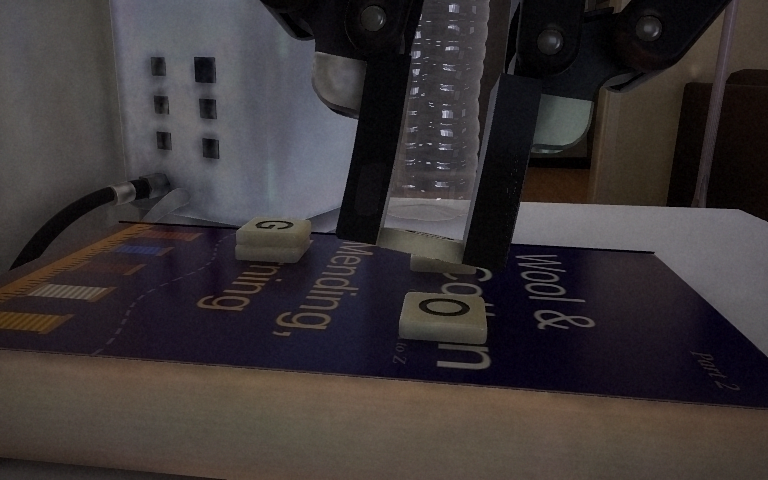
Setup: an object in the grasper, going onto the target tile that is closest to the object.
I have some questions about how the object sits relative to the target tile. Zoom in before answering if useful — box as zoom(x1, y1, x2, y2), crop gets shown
zoom(310, 160, 540, 390)
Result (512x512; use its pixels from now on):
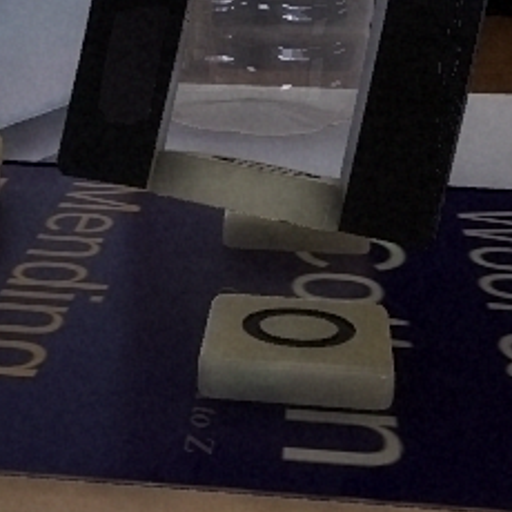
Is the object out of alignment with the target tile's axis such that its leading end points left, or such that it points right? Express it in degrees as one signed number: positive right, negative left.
-8
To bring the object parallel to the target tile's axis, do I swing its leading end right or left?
right
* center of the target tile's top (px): x=298, y=327
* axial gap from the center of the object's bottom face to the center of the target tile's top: 12 mm
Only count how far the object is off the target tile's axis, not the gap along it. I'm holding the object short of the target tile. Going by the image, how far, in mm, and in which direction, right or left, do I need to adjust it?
5 mm, right
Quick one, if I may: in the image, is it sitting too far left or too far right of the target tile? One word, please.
left
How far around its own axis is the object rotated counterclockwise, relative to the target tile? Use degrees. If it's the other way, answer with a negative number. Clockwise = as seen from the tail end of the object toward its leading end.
-12
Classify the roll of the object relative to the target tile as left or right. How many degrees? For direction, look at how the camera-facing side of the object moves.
left, 12°
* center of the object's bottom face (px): x=258, y=209
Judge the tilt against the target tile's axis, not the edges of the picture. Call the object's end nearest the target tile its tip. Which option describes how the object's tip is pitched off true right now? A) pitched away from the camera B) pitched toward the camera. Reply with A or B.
B
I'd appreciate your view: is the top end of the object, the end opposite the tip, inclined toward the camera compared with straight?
No
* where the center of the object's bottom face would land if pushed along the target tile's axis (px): x=252, y=319
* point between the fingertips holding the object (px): x=247, y=202
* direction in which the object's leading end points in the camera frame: [-0.19, 0.98, 0.06]
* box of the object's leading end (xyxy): [141, 189, 365, 232]
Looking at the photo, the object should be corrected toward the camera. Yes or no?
Yes
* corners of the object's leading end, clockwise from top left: x=141, y=191, x=195, y=189, x=365, y=225, x=332, y=232
